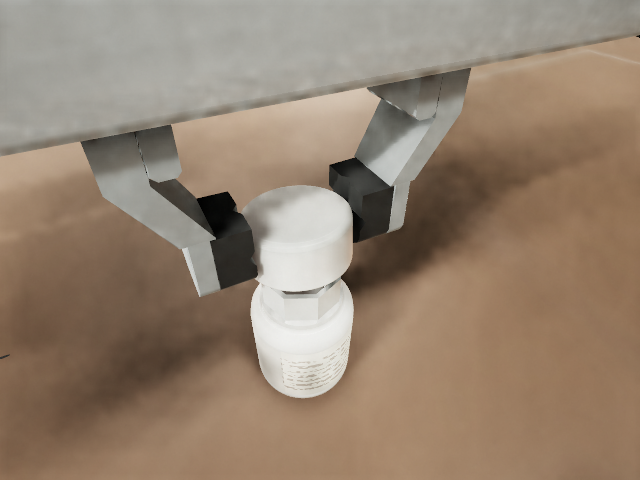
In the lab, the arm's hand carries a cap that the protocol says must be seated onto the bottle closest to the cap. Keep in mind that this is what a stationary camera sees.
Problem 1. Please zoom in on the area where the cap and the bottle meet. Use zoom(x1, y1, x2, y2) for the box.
zoom(220, 180, 380, 340)
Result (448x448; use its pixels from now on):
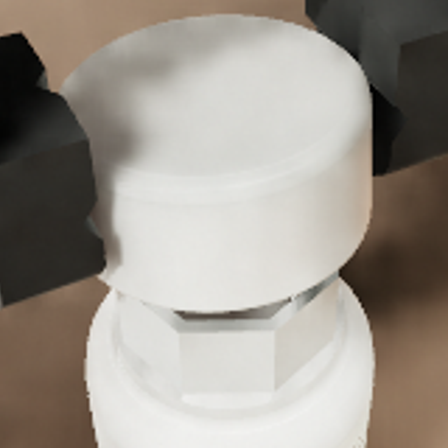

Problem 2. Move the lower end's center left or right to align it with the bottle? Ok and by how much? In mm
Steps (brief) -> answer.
Lower end at (222, 209), bottle at (227, 243)
Gap along the axis ≈ 5.6 mm
Pushed straight on, it lands at (223, 246)
Its miss has a component of 3.7 px left
Scale that way ≈ 9.7 px/mm
Offset = 3.7 / 9.7 = 0.4 mm
Final answer: 0.4 mm right

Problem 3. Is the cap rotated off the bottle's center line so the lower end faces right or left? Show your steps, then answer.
Lower end at (222, 209)
10 mm back along its center line: (214, 127)
If it were straight, that would be at (219, 137)
The difference has a component of 5.6 px left
At about 10.68 px/mm, that's 5.6 / 10.68 = 0.5 mm
Its tail end leans asin(0.5 / 10) = 3° that way, so its lower end points right
Final answer: Right

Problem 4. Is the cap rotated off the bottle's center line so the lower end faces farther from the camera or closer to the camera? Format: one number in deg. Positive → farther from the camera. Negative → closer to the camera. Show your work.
If it were straight, the cap would be seen about 43° from end-on
It's seen about 51° from end-on
Its tail end leans 51 - 43 = 8° farther from the camera, so its lower end points closer to the camera
Final answer: -8

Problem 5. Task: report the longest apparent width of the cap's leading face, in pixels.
298

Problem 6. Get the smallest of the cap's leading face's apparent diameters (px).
188

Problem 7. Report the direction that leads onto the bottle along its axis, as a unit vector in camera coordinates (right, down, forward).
[-0.01, 0.70, 0.71]

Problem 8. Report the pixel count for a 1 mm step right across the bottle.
9.7

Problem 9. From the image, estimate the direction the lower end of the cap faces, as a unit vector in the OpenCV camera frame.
[0.05, 0.80, 0.60]
